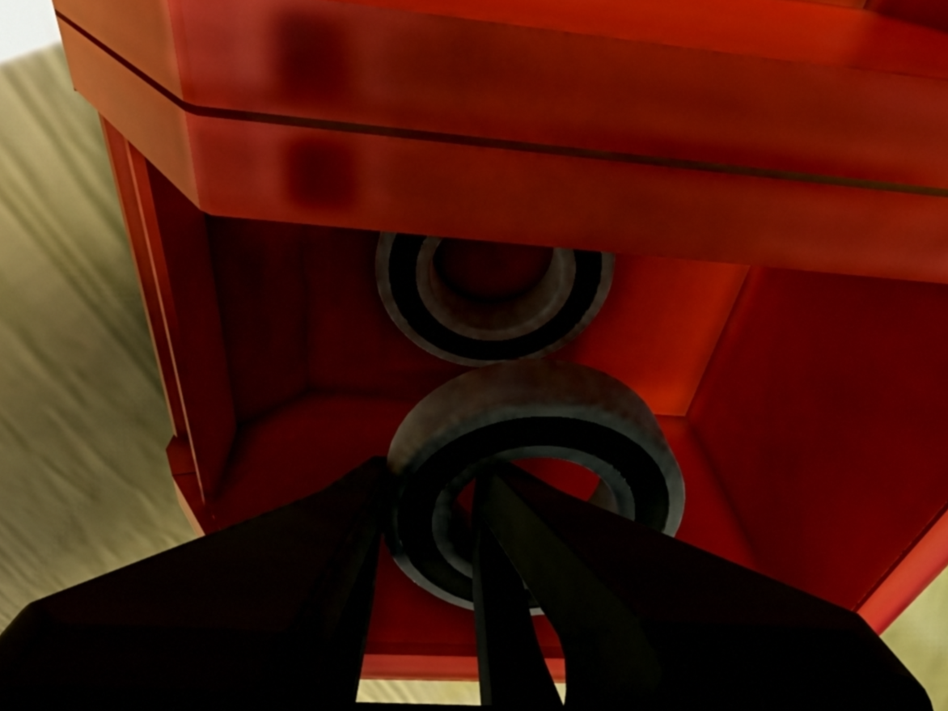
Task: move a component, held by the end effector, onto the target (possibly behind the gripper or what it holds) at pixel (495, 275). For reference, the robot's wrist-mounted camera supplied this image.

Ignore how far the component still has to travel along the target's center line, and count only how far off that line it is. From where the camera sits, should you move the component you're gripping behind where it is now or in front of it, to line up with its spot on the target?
In front
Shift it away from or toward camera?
Toward
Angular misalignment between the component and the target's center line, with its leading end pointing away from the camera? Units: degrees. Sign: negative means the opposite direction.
4.6
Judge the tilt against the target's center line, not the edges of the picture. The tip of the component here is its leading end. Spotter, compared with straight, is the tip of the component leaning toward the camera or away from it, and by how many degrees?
Away from the camera, 4.6°
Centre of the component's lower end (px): (525, 472)
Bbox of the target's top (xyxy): [374, 156, 617, 370]
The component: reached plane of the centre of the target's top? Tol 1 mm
No
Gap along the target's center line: 38 mm
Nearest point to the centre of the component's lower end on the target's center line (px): (510, 381)
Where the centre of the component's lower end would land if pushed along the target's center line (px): (509, 357)
